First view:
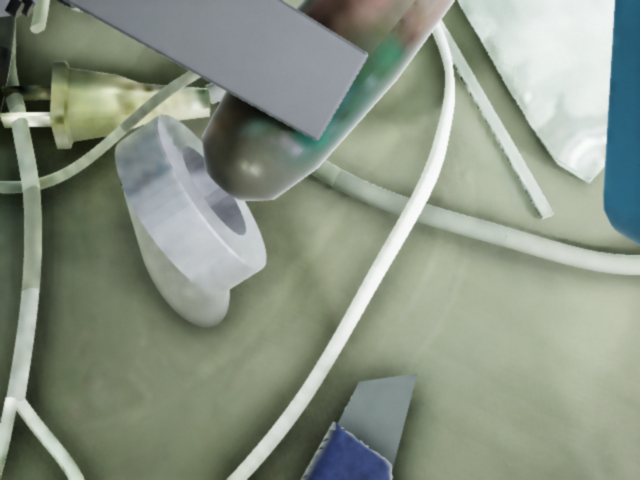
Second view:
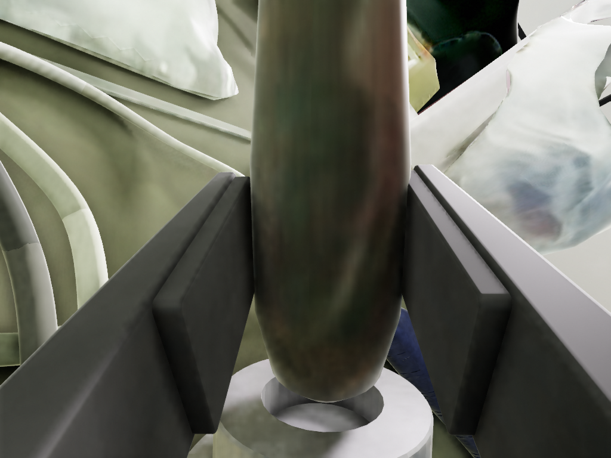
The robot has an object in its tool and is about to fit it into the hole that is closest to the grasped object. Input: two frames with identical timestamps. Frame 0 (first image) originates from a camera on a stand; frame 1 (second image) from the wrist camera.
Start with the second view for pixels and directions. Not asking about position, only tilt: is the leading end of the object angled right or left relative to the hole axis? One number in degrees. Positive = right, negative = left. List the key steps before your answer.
Leading end at (325, 383)
50 mm back along its center line: (329, 177)
If it were straight, that would be at (332, 176)
The difference has a component of 3.6 px left
At about 4.57 px/mm, that's 3.6 / 4.57 = 0.8 mm
Its back end leans asin(0.8 / 50) = 1° that way, so its leading end points right
So: 1
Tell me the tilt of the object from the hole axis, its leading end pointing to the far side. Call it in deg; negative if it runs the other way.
15
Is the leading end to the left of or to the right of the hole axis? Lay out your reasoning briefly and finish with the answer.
Leading end at (325, 383), hole at (322, 394)
Gap along the axis ≈ 2.7 mm
Pushed straight in, it lands at (324, 394)
Its miss has a component of 2.9 px right
Scale that way ≈ 4.13 px/mm
Offset = 2.9 / 4.13 = 0.7 mm
So: right
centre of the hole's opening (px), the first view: (215, 190)
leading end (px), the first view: (222, 186)
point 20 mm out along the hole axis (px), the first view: (274, 151)
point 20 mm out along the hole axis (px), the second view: (325, 312)
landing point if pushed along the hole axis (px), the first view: (214, 191)
